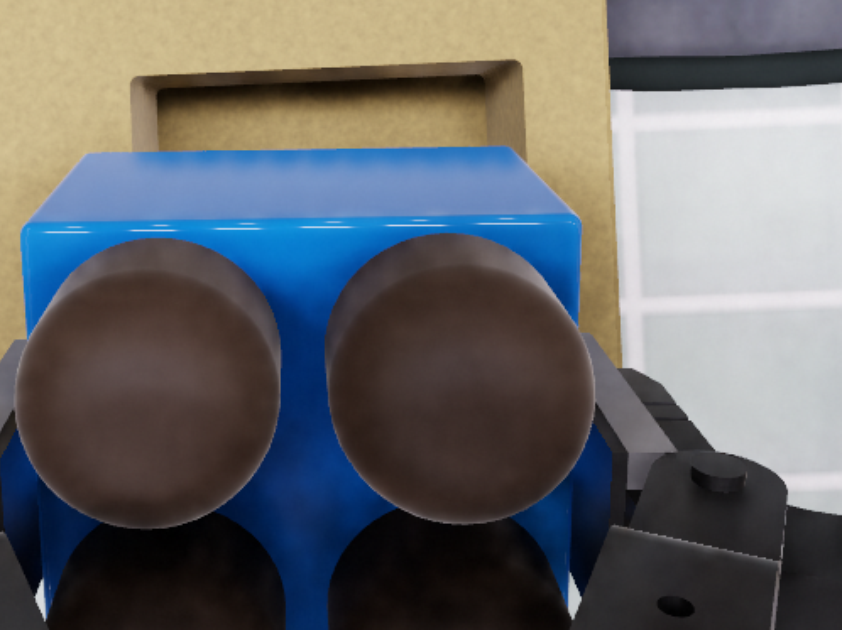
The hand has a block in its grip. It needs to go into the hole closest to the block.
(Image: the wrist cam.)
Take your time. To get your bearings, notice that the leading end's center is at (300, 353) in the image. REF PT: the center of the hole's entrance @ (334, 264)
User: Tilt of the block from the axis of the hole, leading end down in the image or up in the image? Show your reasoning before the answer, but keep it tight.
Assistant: Leading end at (300, 353)
50 mm back along its center line: (306, 537)
If it were straight, that would be at (304, 441)
The difference has a component of 98.9 px down in the image
At about 9.72 px/mm, that's 98.9 / 9.72 = 10.2 mm
Its rear end leans asin(10.2 / 50) = 12° that way, so its leading end points up in the image
=> up

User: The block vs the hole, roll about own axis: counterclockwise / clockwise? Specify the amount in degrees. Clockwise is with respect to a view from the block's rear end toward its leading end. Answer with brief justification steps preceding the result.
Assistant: Across its leading end, its midline runs from (91, 356) to (509, 349)
Matched to the hole, that would run from (92, 361) to (509, 344)
So it's rolled about 2° clockwise
=> 2° clockwise

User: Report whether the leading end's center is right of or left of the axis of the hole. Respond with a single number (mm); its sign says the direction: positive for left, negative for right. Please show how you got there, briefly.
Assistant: Leading end at (300, 353), hole at (334, 264)
Gap along the axis ≈ 16.5 mm
Pushed straight in, it lands at (299, 334)
Its miss has a component of 34.6 px left
Scale that way ≈ 6.17 px/mm
Offset = 34.6 / 6.17 = 5.6 mm
=> 5.6

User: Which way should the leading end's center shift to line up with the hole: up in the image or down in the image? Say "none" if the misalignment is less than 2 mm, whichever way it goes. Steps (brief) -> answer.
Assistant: Leading end at (300, 353), hole at (334, 264)
Gap along the axis ≈ 16.5 mm
Pushed straight in, it lands at (299, 334)
Its miss has a component of 70.7 px down in the image
Scale that way ≈ 6.17 px/mm
Offset = 70.7 / 6.17 = 11.5 mm
=> up

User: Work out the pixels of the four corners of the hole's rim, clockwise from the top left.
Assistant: (129, 76), (522, 58), (540, 452), (145, 469)

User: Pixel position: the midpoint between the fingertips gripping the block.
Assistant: (302, 408)

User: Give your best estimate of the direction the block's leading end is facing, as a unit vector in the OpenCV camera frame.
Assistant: [0.00, -0.20, 0.98]

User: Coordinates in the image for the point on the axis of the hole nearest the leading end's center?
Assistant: (338, 275)
